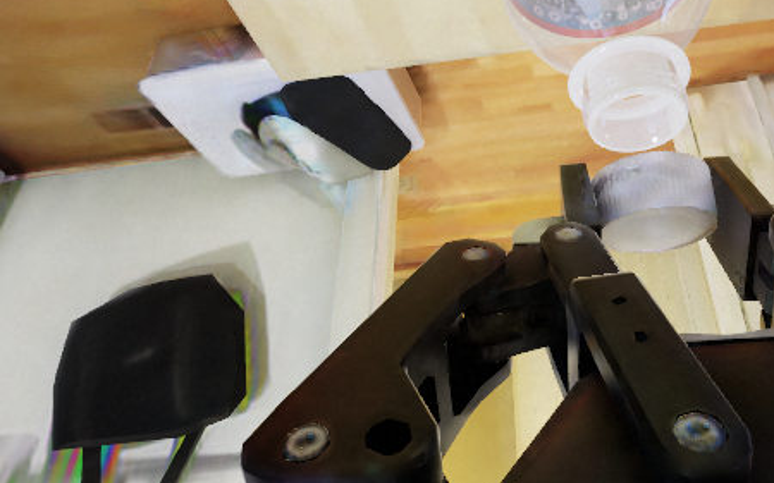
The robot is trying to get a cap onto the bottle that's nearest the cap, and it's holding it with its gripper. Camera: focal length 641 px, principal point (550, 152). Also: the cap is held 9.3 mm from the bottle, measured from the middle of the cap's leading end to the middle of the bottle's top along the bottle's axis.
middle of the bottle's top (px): (638, 123)
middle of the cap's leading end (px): (649, 179)
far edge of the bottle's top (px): (643, 151)
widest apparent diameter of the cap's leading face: 120 px
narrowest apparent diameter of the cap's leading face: 53 px
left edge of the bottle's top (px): (588, 133)
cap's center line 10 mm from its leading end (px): (654, 215)
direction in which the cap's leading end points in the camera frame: [-0.07, -0.86, 0.50]
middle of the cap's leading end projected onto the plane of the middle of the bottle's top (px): (643, 150)
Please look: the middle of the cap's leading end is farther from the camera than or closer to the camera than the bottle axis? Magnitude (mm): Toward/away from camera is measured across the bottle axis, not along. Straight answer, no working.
farther, 12 mm
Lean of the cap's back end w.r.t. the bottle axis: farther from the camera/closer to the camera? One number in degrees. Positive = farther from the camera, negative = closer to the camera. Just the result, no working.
5
